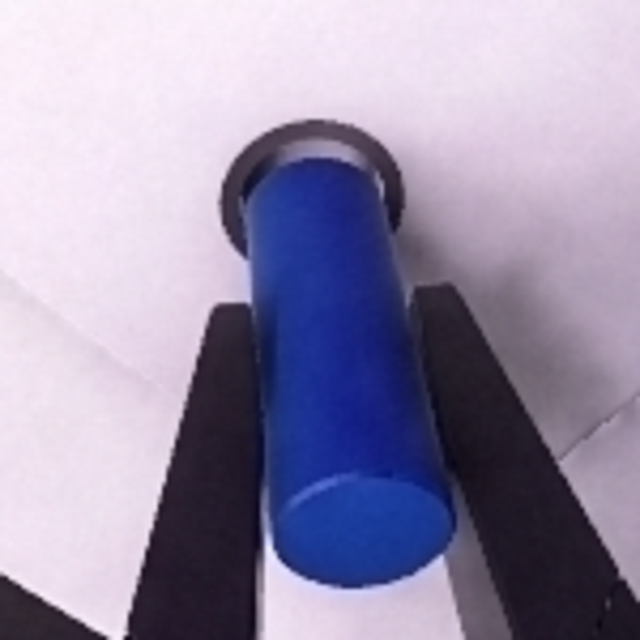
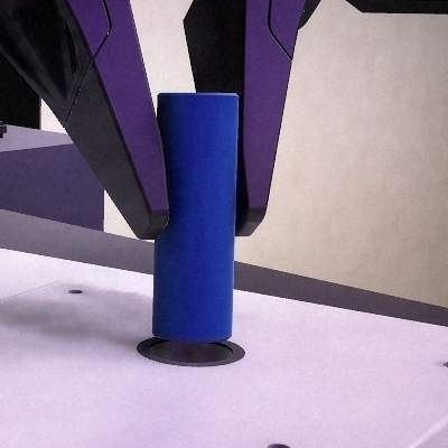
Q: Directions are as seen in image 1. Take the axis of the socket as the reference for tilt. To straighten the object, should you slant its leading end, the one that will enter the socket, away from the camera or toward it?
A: away

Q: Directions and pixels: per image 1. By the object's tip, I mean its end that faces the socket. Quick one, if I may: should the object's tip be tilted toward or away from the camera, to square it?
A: Away

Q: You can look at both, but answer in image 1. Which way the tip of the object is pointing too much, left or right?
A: It points too much to the right.
